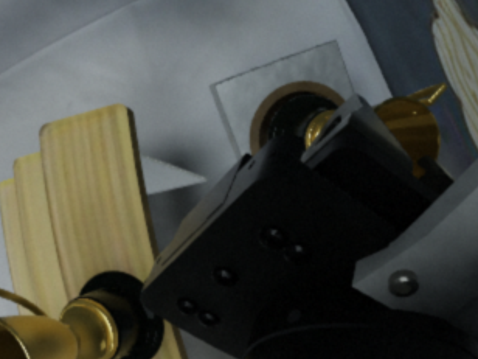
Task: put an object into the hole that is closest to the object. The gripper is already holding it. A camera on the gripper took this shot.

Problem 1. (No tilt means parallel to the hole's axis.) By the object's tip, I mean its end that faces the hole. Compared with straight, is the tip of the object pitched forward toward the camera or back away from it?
The tip is pitched forward toward the camera.
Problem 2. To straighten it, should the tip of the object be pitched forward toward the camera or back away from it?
The tip should be pitched back away from the camera.
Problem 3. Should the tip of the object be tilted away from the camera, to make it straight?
Yes
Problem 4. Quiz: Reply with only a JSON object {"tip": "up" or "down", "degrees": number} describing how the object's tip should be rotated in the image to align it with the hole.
{"tip": "up", "degrees": 6}
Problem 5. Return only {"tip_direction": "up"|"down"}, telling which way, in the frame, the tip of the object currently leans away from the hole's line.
{"tip_direction": "down"}
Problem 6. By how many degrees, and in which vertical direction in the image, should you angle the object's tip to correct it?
6° up
